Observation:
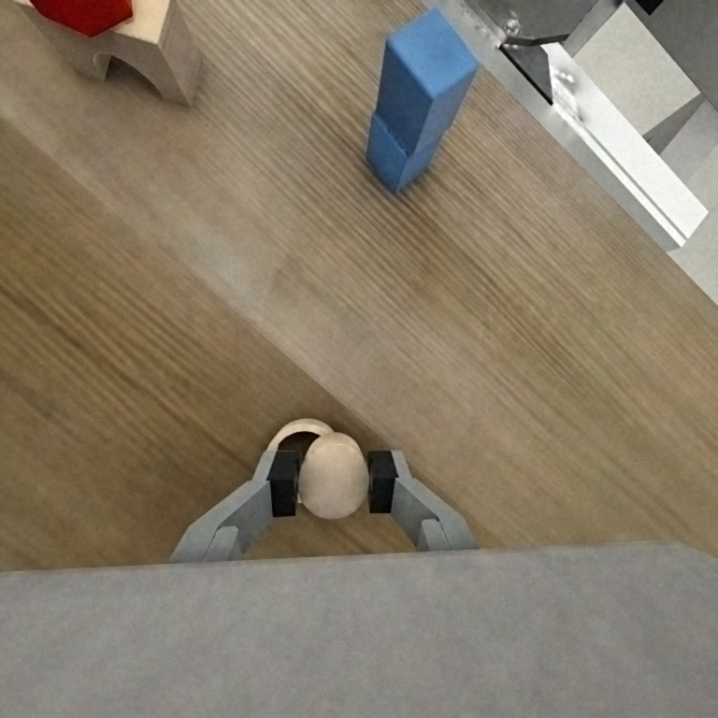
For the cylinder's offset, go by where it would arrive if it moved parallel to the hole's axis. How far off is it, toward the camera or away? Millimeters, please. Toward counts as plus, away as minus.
+4 mm
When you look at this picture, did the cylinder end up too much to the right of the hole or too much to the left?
right
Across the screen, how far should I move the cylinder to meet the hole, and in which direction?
16 mm to the left
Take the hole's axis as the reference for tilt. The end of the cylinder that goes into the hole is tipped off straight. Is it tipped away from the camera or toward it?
away
